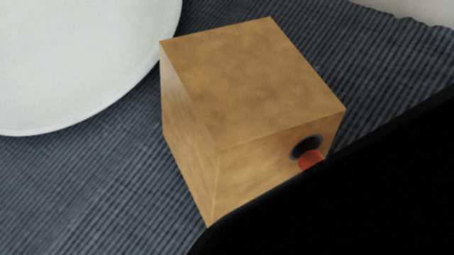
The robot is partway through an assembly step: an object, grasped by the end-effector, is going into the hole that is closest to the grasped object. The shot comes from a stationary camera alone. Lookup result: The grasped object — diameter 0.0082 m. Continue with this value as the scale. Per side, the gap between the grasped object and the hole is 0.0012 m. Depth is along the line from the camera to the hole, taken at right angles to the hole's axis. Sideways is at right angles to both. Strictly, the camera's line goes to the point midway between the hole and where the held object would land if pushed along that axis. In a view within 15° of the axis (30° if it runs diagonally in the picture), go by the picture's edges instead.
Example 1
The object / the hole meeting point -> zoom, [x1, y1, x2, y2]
[260, 120, 360, 220]
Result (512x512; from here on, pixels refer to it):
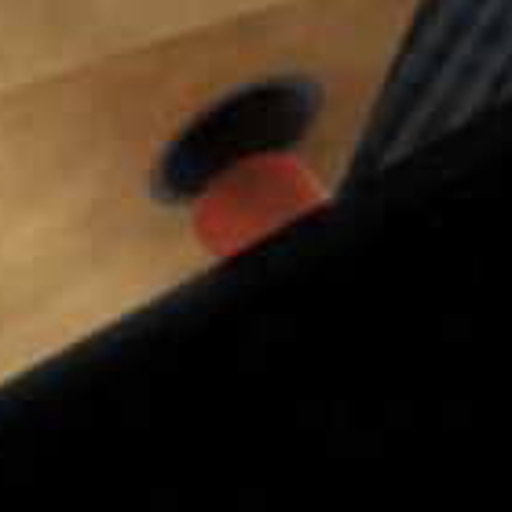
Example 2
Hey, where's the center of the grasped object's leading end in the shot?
(245, 198)
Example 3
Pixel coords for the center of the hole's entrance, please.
(236, 141)
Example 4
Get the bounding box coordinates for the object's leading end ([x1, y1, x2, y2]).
[186, 149, 304, 244]
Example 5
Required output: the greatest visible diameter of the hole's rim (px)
169
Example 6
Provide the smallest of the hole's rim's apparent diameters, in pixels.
74
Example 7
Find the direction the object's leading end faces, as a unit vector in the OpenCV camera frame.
[-0.38, -0.65, 0.66]
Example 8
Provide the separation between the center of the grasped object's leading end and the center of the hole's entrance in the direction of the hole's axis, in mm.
3.6
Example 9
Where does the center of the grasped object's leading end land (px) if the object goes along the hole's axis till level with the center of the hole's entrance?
(215, 155)
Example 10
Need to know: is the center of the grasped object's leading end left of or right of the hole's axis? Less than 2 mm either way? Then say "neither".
neither
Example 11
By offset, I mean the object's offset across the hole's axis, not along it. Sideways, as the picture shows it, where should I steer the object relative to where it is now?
Further right
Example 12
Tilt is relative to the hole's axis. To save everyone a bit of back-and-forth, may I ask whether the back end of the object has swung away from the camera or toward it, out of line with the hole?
Toward
